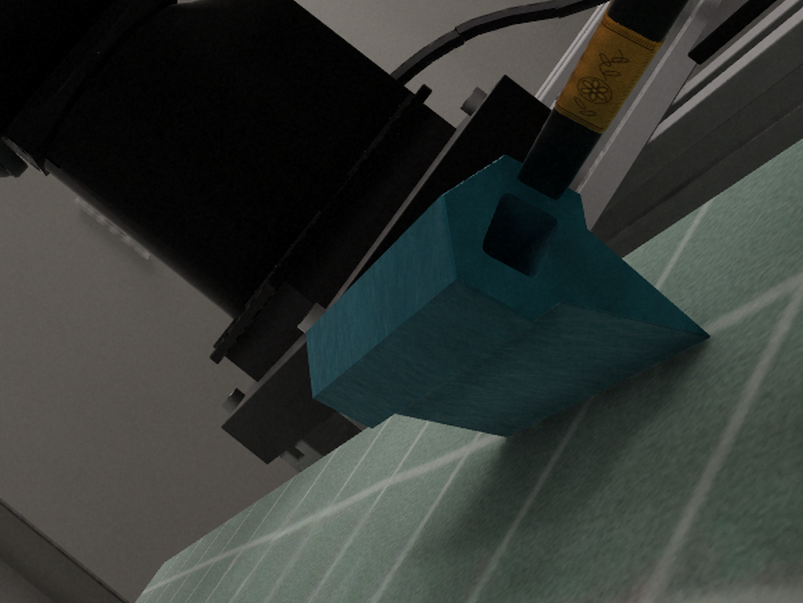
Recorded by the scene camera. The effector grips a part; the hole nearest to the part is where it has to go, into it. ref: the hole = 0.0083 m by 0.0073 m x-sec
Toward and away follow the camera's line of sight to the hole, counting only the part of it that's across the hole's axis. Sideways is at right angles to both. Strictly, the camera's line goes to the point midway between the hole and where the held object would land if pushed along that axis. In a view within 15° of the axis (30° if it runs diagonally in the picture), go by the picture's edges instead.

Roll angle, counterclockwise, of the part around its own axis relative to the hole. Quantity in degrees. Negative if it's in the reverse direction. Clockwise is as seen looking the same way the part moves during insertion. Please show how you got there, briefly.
Across its leading end, its midline runs from (525, 158) to (569, 182)
Matched to the hole, that would run from (524, 160) to (570, 180)
So it's rolled about 6° clockwise
So: -6
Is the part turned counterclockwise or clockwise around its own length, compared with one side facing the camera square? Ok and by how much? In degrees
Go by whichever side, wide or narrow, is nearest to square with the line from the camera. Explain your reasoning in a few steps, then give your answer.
Across its leading end, its midline runs from (525, 158) to (569, 182)
Square to the camera, that would run from (525, 158) to (569, 183)
So it's rolled about 2° counterclockwise
So: 2° counterclockwise
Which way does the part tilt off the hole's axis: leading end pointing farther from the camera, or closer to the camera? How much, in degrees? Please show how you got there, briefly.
Leading end at (547, 170)
30 mm back along its center line: (627, 37)
If it were straight, that would be at (688, 46)
The difference has a component of 34.8 px closer to the camera
At about 8.62 px/mm, that's 34.8 / 8.62 = 4.0 mm
Its tail end leans asin(4.0 / 30) = 8° that way, so its leading end points farther from the camera
So: 8° farther
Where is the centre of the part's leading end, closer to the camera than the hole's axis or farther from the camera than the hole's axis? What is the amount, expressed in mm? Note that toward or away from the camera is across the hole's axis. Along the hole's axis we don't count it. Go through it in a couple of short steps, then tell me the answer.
Leading end at (547, 170), hole at (520, 235)
Gap along the axis ≈ 4.4 mm
Pushed straight in, it lands at (531, 185)
Its miss has a component of 40.9 px farther from the camera
Scale that way ≈ 7.56 px/mm
Offset = 40.9 / 7.56 = 5.4 mm
So: 5.4 mm farther
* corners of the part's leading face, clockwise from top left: (537, 136), (581, 160), (557, 205), (512, 181)
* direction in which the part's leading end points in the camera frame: [-0.07, 0.42, 0.90]
